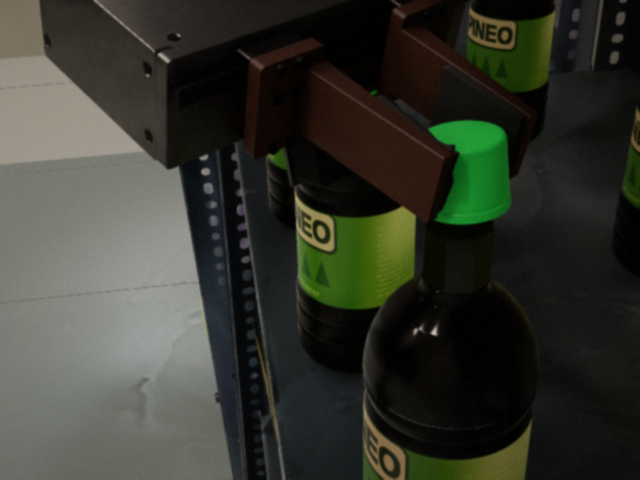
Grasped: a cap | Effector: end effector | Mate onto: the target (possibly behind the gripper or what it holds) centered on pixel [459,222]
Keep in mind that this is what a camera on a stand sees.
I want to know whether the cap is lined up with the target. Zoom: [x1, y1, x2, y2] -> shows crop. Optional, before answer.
[380, 130, 540, 290]
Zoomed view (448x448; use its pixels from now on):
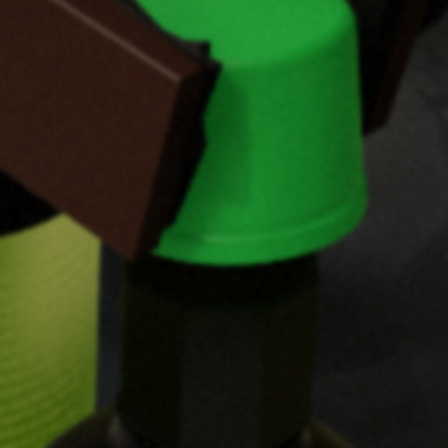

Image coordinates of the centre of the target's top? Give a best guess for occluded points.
(221, 258)

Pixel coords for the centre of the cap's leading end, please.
(239, 207)

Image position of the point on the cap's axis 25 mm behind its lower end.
(230, 14)

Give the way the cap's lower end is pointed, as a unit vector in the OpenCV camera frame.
[0.11, 0.88, 0.47]

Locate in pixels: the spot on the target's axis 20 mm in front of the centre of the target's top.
(230, 114)

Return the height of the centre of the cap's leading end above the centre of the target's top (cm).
0.60 cm

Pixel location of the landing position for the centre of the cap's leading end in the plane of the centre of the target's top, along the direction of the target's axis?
(236, 249)

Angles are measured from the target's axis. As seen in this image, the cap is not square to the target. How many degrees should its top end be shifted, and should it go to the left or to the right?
6 degrees, to the right

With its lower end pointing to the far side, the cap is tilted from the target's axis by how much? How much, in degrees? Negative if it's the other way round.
-5

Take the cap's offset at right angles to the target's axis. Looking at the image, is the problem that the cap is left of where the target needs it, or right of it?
It's right of it.

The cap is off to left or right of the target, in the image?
Right

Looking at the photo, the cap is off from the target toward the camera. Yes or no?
No

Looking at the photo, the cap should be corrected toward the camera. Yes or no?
Yes
